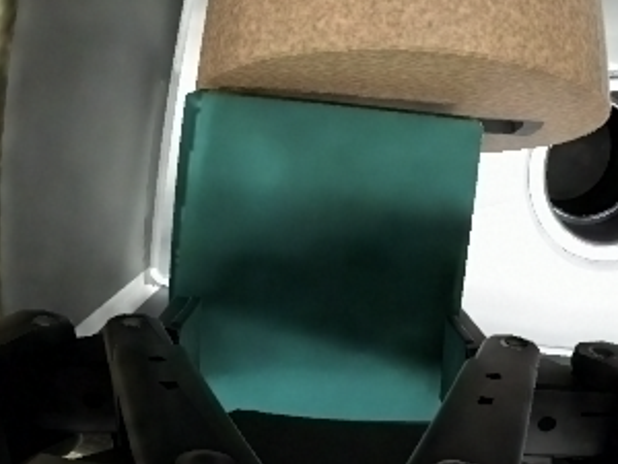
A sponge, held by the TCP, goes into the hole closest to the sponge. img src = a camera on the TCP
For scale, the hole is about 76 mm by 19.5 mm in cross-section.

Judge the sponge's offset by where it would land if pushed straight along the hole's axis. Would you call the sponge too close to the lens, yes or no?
Yes
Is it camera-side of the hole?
Yes.
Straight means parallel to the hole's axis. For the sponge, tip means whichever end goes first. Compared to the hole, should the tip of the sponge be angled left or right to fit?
Left.
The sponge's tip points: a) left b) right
b
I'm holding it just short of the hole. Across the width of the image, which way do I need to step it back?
To the right.
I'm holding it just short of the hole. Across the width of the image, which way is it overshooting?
To the left.
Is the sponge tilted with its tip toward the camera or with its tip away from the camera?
It's tilted 9° with its tip toward the camera.
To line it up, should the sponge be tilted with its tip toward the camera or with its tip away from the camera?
Tilt it 9° with its tip away from the camera.
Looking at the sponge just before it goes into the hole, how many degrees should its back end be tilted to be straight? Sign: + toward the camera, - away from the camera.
+9°
